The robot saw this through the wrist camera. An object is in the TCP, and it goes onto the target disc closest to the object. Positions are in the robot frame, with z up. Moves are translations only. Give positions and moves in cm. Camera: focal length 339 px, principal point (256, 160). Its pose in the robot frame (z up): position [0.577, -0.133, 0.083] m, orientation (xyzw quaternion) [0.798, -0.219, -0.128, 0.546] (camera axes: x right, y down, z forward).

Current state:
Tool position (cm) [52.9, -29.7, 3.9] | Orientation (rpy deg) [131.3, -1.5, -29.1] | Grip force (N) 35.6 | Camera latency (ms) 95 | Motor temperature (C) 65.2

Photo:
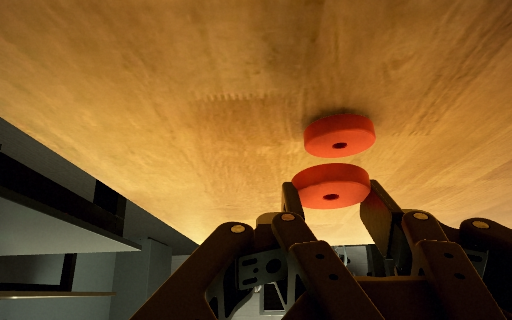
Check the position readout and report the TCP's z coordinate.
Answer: 3.9
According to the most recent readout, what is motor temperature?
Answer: 65.2 C
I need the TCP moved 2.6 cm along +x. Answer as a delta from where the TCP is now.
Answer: [2.6, 0.0, 0.0]
